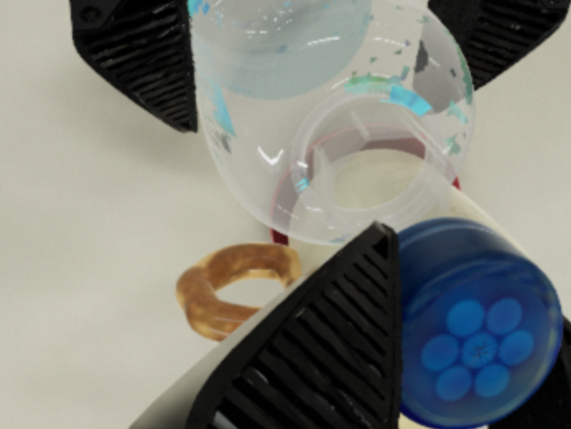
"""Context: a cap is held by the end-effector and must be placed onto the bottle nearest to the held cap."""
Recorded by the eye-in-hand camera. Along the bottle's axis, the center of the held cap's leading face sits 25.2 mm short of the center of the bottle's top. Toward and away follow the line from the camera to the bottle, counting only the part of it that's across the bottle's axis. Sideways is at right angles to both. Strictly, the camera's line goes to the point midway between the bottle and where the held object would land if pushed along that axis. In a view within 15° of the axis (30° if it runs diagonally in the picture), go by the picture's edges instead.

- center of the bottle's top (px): [391, 192]
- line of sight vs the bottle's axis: 30.4 degrees
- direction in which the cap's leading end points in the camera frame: [-0.38, -0.22, 0.90]
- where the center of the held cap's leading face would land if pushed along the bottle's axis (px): [393, 233]

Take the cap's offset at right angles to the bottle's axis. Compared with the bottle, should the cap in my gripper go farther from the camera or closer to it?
It should go closer to the camera.

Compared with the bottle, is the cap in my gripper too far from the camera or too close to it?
It's too far from the camera.

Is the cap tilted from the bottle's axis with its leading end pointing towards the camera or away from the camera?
away
